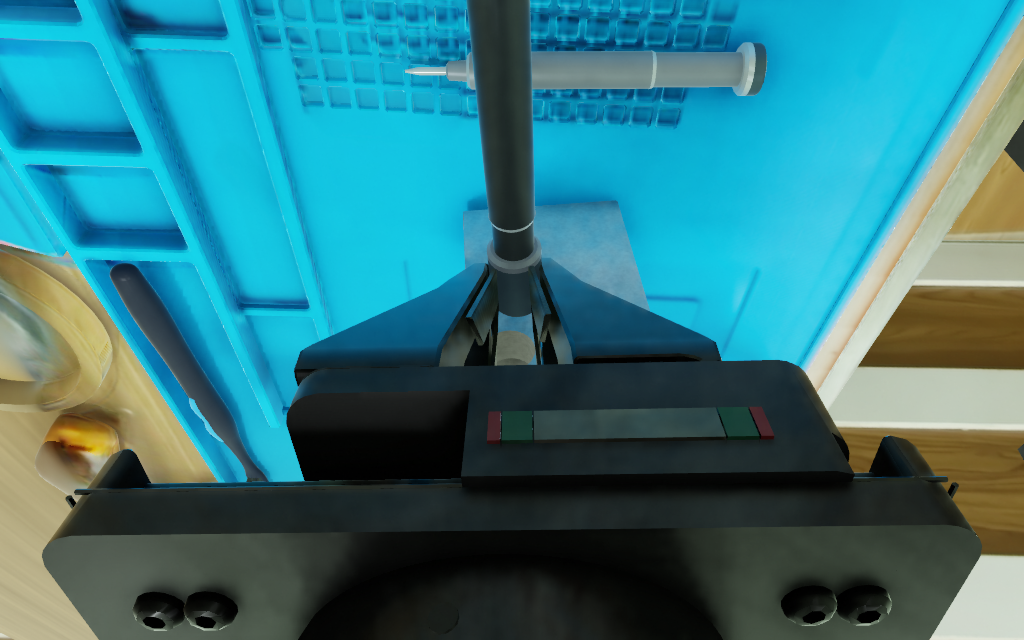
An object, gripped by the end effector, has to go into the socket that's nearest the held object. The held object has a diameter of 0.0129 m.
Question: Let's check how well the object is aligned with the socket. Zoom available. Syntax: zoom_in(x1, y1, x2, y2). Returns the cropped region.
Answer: zoom_in(350, 110, 670, 430)
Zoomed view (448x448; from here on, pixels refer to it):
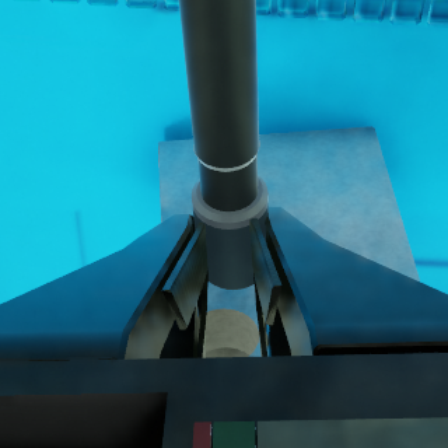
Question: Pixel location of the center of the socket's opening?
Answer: (222, 336)
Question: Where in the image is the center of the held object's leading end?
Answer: (234, 264)
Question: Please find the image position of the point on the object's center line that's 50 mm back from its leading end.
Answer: (220, 44)
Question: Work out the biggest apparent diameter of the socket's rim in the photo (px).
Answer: 73 px
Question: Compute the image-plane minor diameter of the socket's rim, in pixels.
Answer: 56 px
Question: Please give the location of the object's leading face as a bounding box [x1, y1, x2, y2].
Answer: [199, 237, 269, 292]
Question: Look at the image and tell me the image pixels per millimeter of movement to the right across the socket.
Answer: 5.0
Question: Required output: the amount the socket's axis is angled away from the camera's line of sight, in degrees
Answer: 39°
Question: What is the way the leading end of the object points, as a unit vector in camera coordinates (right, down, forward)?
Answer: [0.05, 0.60, 0.80]
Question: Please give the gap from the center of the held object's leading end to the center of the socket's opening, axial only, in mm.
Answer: 18.2 mm
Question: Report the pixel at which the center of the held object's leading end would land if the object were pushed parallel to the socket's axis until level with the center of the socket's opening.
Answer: (236, 327)
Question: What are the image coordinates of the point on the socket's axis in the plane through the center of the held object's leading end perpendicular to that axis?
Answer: (219, 273)
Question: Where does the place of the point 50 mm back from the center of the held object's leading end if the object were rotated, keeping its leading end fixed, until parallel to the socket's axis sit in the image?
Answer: (225, 25)
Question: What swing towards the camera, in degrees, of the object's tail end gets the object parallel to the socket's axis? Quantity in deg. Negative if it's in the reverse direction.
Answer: -5
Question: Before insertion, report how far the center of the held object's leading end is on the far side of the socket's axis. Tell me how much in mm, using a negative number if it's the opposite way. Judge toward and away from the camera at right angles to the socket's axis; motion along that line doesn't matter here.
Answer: 2.2
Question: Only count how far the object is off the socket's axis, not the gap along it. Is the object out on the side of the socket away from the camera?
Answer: Yes
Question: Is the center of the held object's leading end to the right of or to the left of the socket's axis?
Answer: Right
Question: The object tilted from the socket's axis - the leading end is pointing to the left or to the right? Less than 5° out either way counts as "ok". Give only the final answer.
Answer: ok
